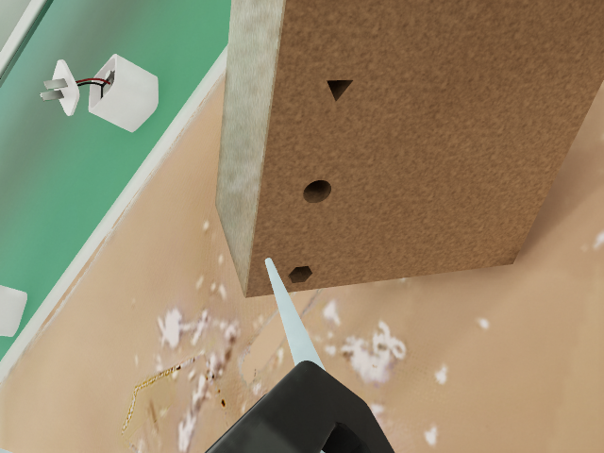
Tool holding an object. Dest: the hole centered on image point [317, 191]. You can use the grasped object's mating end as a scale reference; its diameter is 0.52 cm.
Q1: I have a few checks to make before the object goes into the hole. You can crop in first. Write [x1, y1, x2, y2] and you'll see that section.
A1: [130, 180, 390, 440]
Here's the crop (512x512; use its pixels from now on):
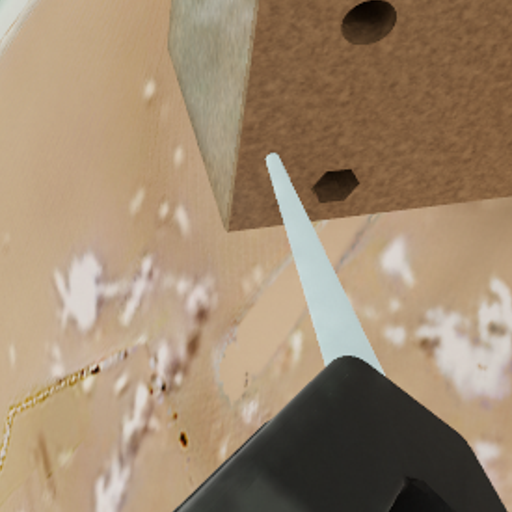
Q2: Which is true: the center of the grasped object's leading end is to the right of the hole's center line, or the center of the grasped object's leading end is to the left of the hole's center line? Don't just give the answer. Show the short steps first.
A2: Leading end at (272, 158), hole at (369, 22)
Gap along the axis ≈ 14.3 mm
Pushed straight in, it lands at (239, 70)
Its miss has a component of 137.4 px to the left
Scale that way ≈ 8.78 px/mm
Offset = 137.4 / 8.78 = 15.6 mm
So: Left
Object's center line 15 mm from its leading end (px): (312, 262)
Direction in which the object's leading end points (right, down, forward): [-0.30, -0.65, 0.70]
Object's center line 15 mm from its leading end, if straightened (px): (310, 264)
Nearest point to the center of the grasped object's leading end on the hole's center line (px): (409, 106)
